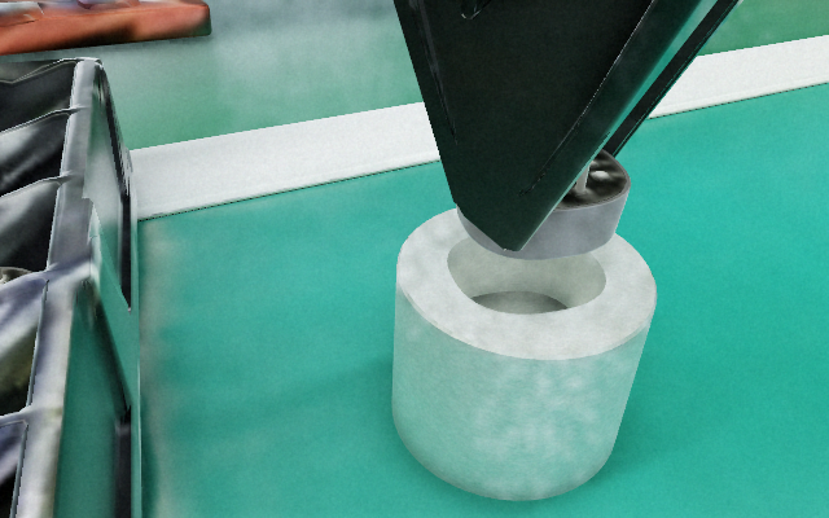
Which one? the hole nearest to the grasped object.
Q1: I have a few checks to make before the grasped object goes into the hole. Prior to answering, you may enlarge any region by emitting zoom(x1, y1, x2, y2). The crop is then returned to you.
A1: zoom(410, 120, 720, 430)
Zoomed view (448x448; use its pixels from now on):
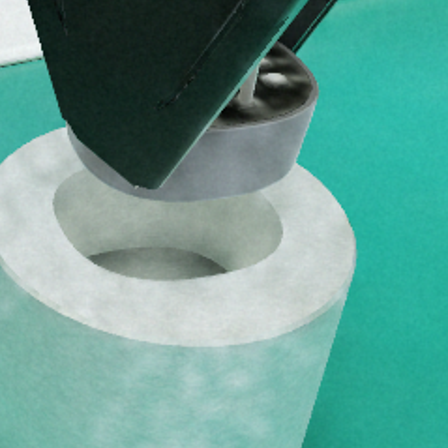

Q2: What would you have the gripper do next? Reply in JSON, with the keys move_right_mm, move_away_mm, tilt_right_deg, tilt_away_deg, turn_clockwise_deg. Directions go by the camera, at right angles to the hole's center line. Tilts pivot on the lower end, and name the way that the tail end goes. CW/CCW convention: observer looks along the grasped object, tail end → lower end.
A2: {"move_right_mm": -0.1, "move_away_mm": 2.2, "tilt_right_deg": -1, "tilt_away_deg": 1, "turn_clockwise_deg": 0}

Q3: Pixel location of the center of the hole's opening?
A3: [166, 213]

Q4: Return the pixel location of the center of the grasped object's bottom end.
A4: [178, 145]

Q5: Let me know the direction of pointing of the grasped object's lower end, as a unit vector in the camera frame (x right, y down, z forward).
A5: [-0.05, 0.80, 0.59]

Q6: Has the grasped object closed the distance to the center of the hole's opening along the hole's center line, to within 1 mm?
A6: no

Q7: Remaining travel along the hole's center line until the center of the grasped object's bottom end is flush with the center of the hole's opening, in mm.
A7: 11.6 mm

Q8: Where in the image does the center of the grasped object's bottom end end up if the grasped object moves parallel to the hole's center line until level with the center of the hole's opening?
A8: [166, 223]

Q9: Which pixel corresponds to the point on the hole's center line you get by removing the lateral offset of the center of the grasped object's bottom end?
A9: [179, 135]
